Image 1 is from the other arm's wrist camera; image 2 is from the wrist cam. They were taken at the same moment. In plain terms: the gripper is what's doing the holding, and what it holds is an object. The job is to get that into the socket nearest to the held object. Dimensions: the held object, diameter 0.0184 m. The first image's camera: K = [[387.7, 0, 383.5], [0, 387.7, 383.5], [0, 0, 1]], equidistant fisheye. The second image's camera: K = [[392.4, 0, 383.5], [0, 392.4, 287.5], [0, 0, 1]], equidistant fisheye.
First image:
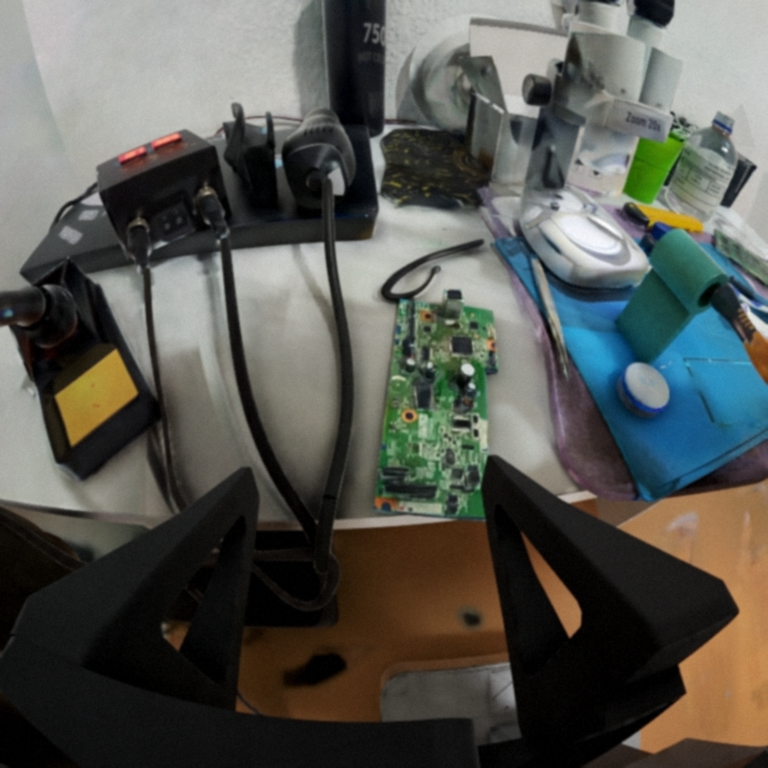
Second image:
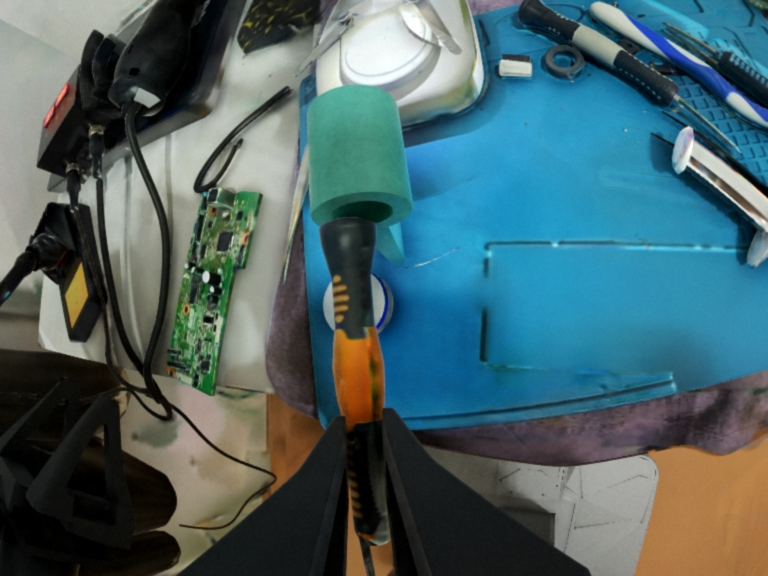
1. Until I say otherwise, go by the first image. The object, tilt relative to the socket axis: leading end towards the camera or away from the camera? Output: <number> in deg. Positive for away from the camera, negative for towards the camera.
1

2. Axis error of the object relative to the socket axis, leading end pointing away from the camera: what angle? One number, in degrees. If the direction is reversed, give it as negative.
1

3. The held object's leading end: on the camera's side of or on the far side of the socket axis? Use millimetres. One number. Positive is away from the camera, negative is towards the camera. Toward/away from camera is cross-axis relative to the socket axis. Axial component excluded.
-5.0

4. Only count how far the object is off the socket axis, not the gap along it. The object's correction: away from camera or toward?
Away from the camera.

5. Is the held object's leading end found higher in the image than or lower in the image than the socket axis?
Higher

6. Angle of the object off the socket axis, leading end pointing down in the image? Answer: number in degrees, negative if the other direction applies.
-3

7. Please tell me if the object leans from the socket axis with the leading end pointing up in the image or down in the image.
Up
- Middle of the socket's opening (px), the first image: (709, 295)
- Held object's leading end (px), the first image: (718, 292)
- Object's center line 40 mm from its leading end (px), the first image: (757, 347)
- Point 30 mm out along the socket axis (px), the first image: (739, 333)
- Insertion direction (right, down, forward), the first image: [-0.21, -0.80, 0.57]
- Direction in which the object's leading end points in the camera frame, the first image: [-0.17, -0.82, 0.54]
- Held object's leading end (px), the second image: (347, 222)
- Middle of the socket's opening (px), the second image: (362, 214)
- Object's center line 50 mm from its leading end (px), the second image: (359, 383)
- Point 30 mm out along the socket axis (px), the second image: (371, 302)
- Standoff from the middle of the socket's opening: 4.6 mm
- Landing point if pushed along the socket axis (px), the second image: (346, 209)
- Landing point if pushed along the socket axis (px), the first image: (713, 286)
